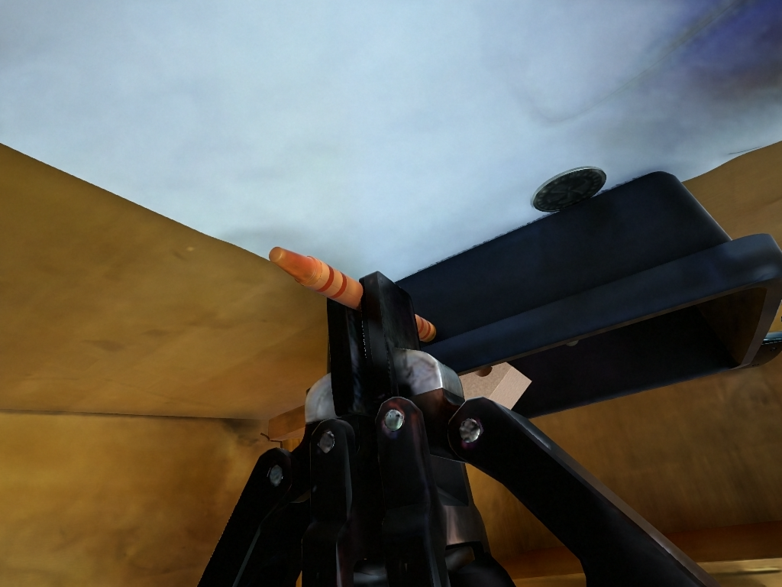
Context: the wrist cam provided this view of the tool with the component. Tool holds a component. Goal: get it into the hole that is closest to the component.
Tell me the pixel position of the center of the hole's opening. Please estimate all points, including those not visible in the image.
[482, 366]

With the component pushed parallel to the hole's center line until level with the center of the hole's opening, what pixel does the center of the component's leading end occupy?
[479, 364]

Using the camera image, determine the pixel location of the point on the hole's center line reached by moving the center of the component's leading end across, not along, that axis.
[431, 334]

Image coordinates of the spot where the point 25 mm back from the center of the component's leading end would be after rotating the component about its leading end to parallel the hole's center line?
[398, 314]

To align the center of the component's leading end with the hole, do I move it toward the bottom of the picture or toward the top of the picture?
down

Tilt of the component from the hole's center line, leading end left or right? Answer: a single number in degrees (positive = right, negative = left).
1

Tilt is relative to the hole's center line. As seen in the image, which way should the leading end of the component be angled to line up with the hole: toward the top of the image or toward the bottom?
bottom
